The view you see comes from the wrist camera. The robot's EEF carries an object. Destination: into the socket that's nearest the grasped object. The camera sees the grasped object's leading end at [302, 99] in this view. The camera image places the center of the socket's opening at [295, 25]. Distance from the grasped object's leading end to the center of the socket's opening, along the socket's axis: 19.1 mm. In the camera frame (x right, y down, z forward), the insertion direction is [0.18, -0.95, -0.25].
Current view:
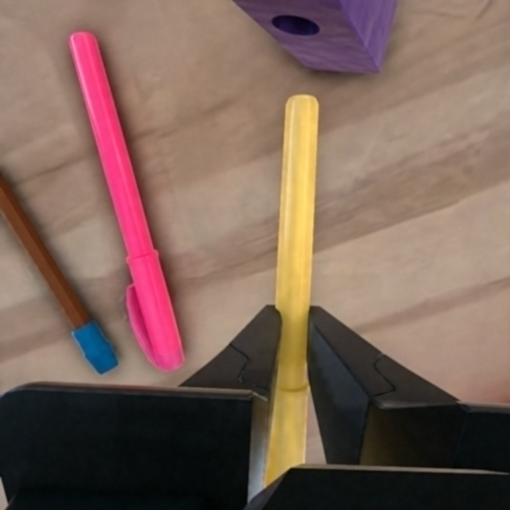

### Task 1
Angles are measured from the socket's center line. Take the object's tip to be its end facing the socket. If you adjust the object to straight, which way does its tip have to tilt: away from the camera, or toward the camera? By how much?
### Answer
Toward the camera, 9 degrees
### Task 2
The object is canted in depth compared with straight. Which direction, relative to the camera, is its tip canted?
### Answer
Away from the camera
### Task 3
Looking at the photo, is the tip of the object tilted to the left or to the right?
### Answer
To the left.
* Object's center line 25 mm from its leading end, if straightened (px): [284, 188]
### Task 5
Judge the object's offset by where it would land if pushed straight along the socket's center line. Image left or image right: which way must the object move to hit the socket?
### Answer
Image left
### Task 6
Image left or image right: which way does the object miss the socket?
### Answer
Image right
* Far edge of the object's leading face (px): [301, 104]
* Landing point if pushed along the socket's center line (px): [317, 24]
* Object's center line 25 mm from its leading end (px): [298, 189]
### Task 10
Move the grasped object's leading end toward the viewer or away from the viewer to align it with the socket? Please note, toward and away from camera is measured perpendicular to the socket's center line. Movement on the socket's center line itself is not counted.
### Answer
Away
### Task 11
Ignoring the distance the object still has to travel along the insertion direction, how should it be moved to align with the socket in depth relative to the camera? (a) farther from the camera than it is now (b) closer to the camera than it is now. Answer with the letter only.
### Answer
a
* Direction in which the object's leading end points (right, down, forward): [0.04, -1.00, -0.09]
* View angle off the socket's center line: 72°
